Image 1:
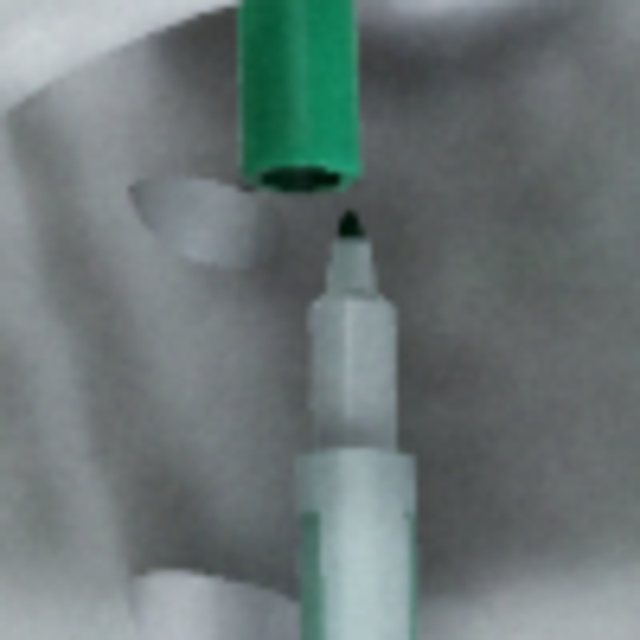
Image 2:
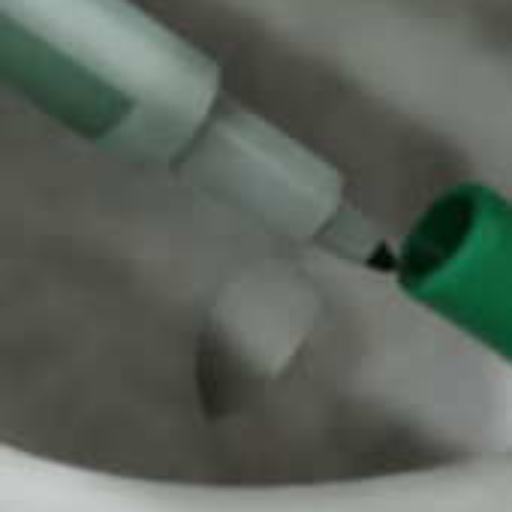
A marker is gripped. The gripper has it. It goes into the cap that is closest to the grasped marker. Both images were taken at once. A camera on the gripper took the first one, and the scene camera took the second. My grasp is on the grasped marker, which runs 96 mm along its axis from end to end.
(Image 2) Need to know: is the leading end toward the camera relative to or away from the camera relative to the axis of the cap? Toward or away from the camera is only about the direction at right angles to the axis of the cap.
toward
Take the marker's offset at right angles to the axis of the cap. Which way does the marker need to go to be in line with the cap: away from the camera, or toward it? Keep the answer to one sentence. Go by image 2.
It needs to go away from the camera.
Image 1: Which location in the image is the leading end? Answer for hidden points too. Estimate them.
(349, 210)
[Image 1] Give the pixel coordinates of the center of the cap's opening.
(301, 179)
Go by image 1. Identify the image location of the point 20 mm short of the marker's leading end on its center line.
(355, 441)
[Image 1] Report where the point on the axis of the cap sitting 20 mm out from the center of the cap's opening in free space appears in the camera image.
(306, 410)
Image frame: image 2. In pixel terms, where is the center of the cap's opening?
(440, 236)
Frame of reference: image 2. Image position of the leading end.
(395, 268)
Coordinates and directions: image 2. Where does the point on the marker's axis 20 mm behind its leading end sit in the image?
(190, 128)
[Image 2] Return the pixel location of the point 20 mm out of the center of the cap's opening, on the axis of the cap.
(237, 96)
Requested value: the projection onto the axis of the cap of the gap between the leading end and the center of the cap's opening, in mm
2.3 mm
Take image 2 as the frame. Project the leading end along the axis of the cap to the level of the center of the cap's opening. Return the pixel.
(418, 284)
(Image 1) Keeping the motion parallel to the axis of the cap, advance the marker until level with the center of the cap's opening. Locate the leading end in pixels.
(348, 183)
